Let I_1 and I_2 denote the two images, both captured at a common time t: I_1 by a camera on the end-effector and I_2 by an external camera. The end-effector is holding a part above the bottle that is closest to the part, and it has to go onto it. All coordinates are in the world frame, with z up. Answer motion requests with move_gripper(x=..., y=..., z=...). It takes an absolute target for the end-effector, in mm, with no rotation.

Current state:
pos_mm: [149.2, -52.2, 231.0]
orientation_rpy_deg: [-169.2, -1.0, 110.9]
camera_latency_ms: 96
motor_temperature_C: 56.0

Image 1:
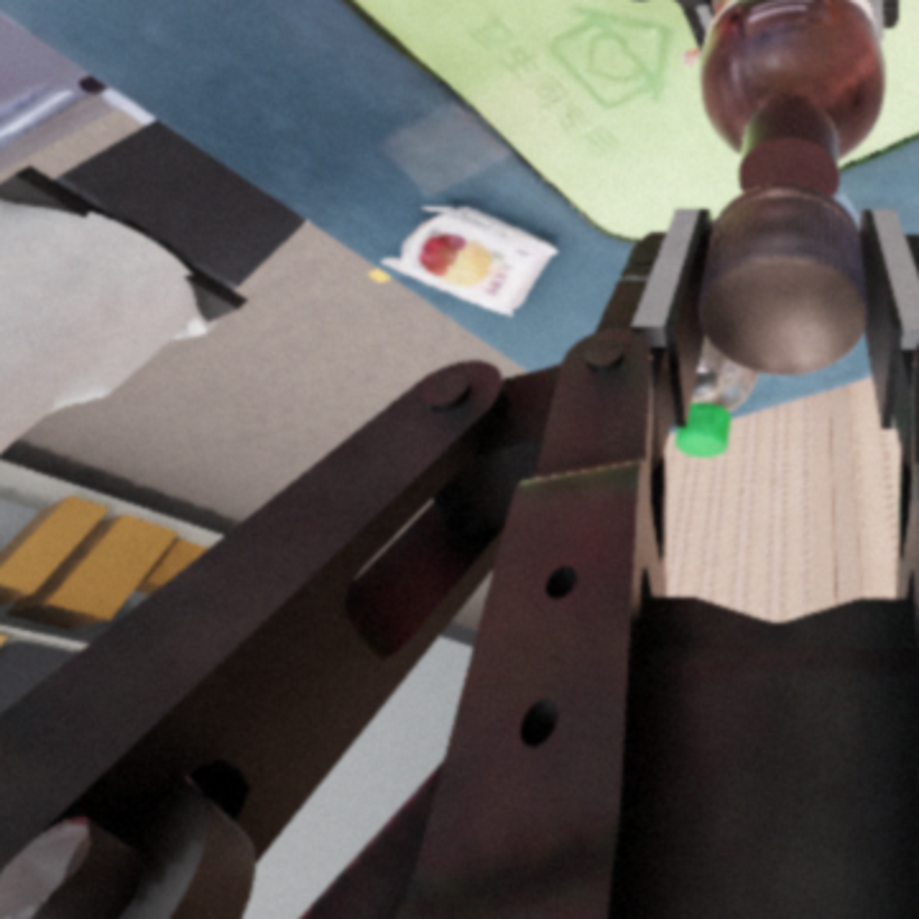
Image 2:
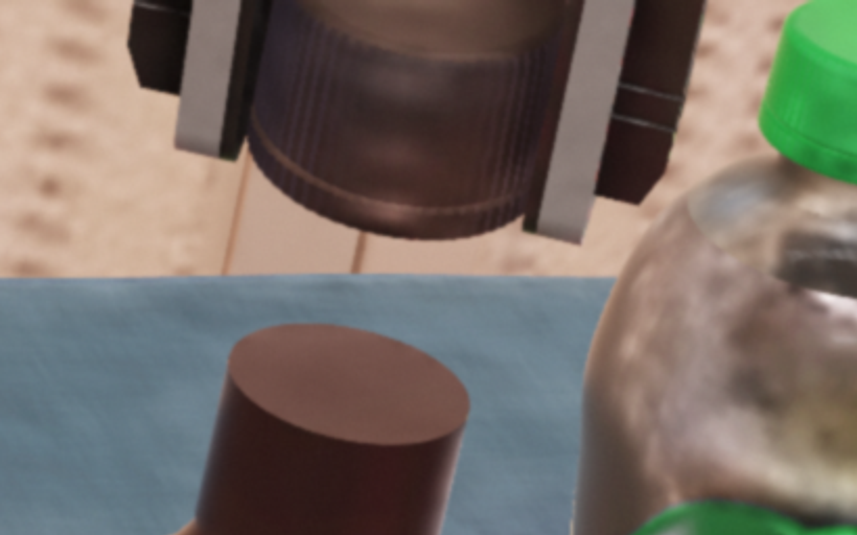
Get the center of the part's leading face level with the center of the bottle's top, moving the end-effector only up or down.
move_gripper(x=149.2, y=-52.2, z=200.2)
